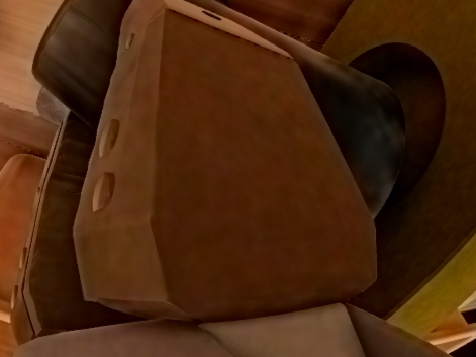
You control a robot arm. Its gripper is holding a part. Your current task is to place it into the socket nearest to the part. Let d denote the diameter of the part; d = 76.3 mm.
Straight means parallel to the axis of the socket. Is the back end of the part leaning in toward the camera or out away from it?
away

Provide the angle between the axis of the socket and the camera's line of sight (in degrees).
47.8°

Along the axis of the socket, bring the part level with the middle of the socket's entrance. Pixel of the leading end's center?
(349, 176)

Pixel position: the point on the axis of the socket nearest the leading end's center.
(345, 117)

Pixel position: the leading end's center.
(328, 168)

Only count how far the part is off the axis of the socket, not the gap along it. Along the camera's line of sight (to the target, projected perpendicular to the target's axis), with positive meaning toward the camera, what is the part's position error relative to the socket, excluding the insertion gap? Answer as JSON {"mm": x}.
{"mm": 4.9}

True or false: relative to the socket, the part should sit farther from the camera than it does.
True

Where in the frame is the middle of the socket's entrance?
(364, 128)

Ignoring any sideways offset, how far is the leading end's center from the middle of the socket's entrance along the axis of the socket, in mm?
11.7 mm

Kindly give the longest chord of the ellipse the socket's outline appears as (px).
191 px

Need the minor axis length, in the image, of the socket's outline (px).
127 px

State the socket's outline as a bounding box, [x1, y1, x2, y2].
[300, 42, 445, 221]

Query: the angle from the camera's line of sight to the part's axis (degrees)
56.7°
